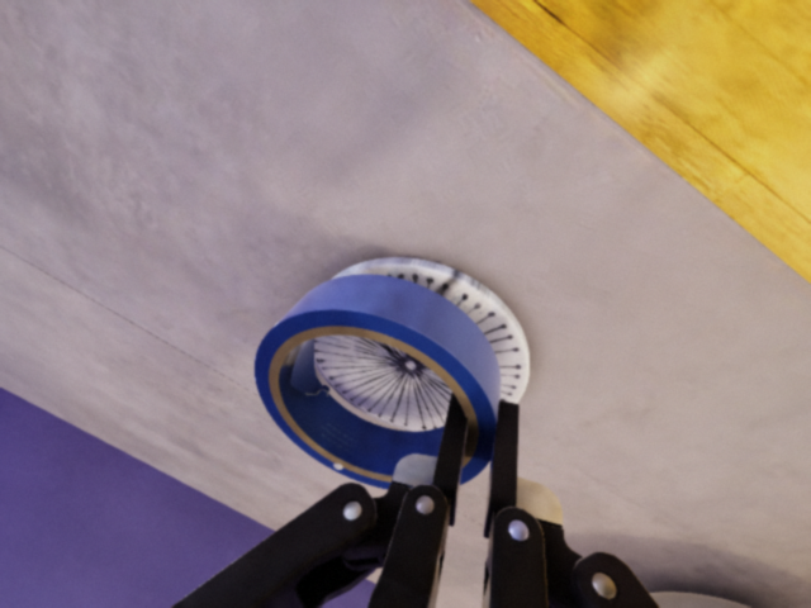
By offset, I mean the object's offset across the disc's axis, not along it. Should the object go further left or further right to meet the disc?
right

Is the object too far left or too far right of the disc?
left

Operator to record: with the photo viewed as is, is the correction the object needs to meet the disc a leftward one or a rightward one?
Rightward

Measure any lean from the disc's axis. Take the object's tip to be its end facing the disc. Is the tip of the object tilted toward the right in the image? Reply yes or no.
yes

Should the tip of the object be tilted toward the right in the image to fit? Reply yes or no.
no

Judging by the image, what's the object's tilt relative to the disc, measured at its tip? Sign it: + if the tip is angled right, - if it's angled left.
2°

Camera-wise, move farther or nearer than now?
Farther

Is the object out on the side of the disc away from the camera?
No

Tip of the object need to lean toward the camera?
Yes

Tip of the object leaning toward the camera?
No
